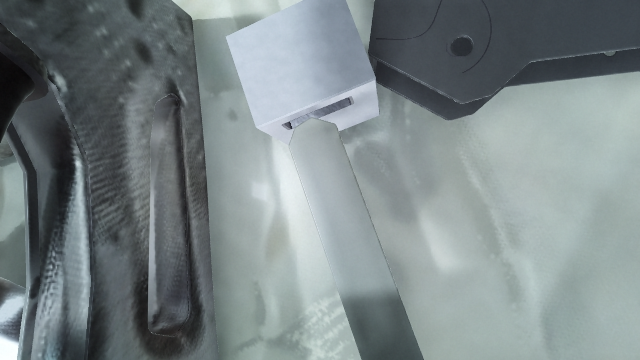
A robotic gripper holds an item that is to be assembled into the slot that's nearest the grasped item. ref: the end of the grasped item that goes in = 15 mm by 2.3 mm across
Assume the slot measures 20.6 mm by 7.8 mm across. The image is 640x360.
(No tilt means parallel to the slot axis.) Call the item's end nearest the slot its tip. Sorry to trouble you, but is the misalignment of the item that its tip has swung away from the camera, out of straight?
Yes
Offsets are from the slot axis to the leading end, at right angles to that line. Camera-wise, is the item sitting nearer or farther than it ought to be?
nearer
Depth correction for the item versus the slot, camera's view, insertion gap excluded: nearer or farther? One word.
farther
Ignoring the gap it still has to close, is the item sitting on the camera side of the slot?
Yes
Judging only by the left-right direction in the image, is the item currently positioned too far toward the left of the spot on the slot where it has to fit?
Yes
